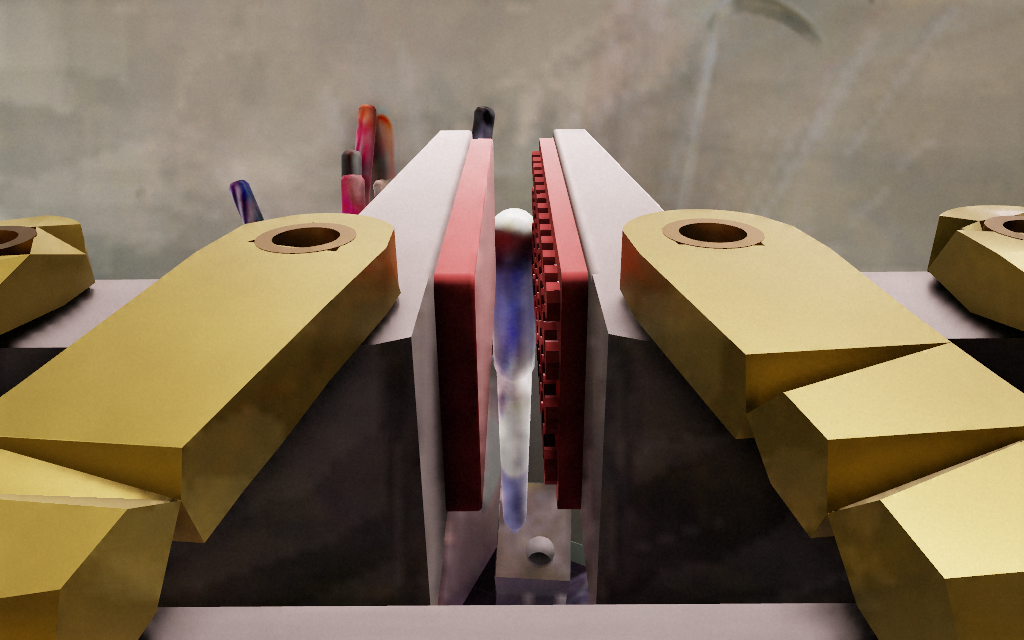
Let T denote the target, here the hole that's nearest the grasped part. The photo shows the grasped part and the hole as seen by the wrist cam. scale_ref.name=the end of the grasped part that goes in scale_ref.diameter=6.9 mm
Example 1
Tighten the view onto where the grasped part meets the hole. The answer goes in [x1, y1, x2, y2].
[460, 470, 590, 600]
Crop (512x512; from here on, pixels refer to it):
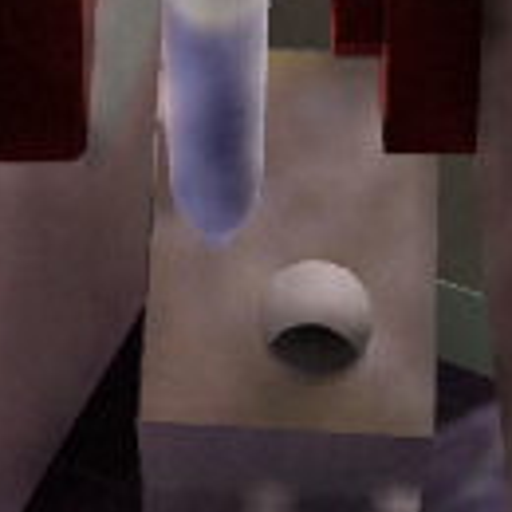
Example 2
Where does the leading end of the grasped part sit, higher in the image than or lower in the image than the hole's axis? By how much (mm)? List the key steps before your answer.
Leading end at [216, 241], hole at [315, 319]
Gap along the axis ≈ 30.7 mm
Pushed straight in, it lands at [218, 339]
Its miss has a component of 19.9 px toward the bottom of the picture
Scale that way ≈ 11.38 px/mm
Offset = 19.9 / 11.38 = 1.7 mm
Final answer: Lower, 1.7 mm
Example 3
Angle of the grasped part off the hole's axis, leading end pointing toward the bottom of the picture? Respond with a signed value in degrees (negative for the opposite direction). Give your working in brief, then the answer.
Leading end at [216, 241]
50 mm back along its center line: [215, 15]
If it were straight, that would be at [209, 27]
The difference has a component of 11.2 px toward the top of the picture
At about 14.58 px/mm, that's 11.2 / 14.58 = 0.8 mm
Its rear end leans asin(0.8 / 50) = 1° that way, so its leading end points toward the bottom of the picture
Final answer: 1
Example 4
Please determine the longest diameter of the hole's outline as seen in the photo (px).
119 px
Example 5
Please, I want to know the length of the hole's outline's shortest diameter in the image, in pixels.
114 px
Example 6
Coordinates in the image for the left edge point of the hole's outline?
[257, 319]
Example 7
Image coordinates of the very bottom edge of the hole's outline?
[316, 379]
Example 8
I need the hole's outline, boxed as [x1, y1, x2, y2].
[257, 260, 373, 378]
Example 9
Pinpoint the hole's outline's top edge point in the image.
[314, 260]
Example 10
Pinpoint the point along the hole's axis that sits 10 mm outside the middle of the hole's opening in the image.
[318, 289]
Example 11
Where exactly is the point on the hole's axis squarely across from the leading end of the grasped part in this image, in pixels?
[323, 219]
